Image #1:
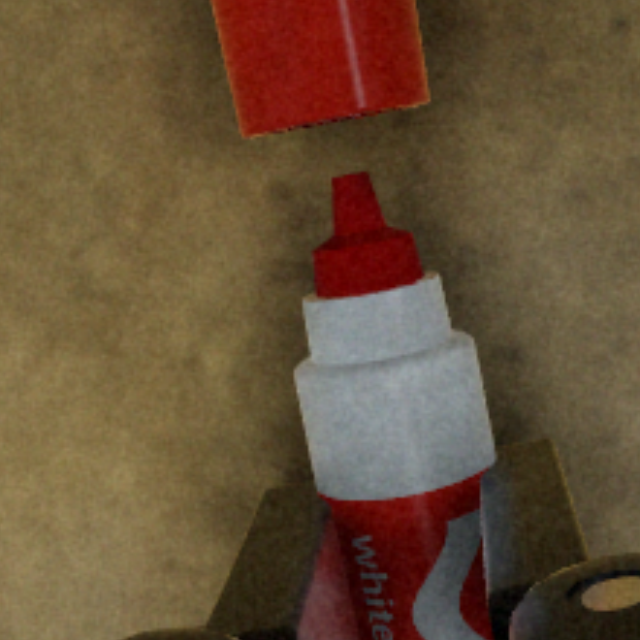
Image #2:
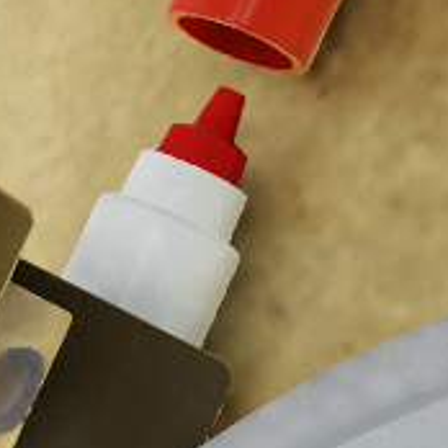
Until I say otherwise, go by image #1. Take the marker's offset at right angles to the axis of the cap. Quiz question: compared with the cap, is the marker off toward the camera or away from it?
Away from it
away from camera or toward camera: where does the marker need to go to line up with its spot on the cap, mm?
toward camera, 2.3 mm
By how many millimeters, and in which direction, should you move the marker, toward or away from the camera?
2.3 mm toward the camera
